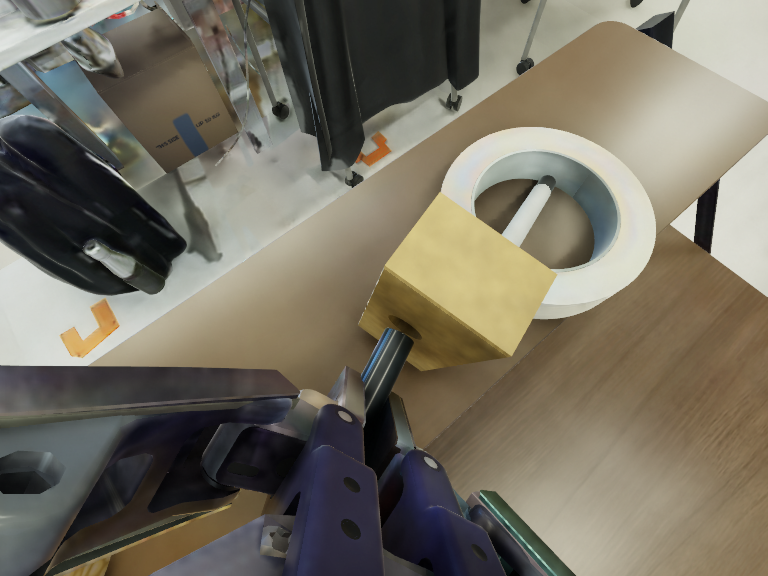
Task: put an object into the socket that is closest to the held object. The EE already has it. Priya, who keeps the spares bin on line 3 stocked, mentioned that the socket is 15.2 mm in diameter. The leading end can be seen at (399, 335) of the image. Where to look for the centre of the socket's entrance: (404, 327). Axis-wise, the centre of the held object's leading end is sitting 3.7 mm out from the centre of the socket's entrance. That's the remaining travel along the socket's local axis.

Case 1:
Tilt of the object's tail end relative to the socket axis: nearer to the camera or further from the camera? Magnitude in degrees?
Nearer, 2 degrees
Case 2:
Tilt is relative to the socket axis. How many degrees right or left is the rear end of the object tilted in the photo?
8° right.
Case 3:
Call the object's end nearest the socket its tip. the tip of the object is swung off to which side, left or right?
left
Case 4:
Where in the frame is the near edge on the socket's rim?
(407, 323)
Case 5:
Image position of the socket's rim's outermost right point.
(421, 339)
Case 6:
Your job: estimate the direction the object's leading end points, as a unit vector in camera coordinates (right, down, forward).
[0.45, -0.83, 0.34]
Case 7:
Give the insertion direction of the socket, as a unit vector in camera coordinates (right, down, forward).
[0.57, -0.77, 0.29]
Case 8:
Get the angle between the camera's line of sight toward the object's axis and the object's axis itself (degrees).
76 degrees
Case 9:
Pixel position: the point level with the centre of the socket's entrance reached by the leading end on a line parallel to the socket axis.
(405, 327)
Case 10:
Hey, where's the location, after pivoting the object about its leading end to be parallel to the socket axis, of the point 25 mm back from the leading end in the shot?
(360, 393)
